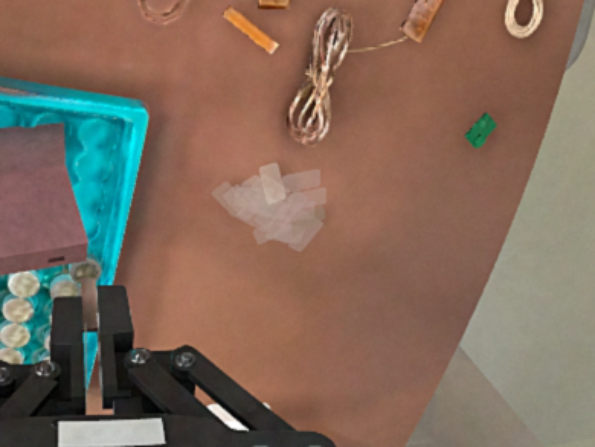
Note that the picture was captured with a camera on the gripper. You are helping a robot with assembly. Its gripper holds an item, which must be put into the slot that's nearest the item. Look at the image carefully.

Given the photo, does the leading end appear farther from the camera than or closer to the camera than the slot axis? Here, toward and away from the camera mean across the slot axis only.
Farther

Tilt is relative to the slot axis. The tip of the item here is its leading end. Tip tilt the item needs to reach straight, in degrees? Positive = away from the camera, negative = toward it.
-25°

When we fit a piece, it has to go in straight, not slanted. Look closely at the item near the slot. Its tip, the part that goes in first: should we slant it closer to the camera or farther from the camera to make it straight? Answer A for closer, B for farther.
A

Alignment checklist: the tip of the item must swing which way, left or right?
left

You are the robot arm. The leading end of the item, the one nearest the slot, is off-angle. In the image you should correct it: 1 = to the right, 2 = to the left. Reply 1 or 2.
2

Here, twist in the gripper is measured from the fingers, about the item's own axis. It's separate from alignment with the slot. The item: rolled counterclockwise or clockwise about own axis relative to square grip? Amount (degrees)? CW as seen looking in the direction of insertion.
Hard to tell from this view: somewhere between 10° clockwise and 37° counterclockwise. I'd look again from closer, or from another side.

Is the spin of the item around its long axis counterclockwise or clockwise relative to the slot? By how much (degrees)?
Unclear from this view: somewhere between 15° clockwise and 32° counterclockwise. I'd look again from closer, or from another side.

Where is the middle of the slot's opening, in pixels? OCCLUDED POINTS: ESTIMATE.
x=57, y=259

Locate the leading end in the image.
x=88, y=279

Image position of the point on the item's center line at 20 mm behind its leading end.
x=90, y=326

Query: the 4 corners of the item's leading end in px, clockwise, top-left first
x=80, y=277, x=95, y=277, x=95, y=281, x=80, y=281

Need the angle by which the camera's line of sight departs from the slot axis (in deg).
61°

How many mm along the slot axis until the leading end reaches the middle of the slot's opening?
4.4 mm
